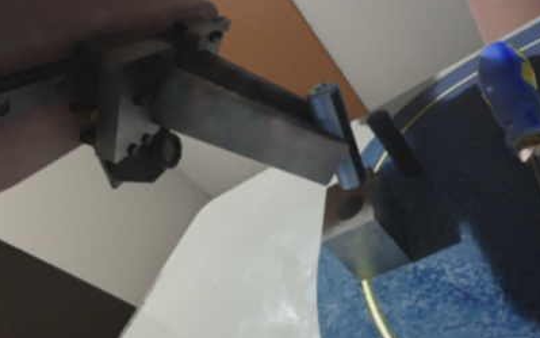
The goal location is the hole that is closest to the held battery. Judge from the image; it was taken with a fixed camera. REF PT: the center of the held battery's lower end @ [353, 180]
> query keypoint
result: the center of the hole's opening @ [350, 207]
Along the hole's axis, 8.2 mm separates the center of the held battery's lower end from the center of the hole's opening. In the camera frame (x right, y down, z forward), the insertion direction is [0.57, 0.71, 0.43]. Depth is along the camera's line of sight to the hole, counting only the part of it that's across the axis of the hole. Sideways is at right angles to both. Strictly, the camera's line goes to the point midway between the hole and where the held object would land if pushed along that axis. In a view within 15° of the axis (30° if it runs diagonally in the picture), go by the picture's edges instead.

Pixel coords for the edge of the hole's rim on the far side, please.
[344, 200]

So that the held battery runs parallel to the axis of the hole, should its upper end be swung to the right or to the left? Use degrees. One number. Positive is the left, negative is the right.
+17

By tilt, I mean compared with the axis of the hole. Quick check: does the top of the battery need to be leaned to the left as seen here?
Yes.

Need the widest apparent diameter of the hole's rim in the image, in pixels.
32

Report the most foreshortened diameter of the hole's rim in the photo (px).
19

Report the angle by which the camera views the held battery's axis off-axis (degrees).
55

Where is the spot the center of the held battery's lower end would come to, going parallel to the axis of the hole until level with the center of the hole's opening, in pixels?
[362, 191]

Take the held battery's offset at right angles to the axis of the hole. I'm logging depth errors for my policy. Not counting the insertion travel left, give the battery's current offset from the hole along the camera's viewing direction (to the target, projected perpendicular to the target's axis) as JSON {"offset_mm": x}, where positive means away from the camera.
{"offset_mm": 3.3}

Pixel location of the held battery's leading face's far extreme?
[347, 174]
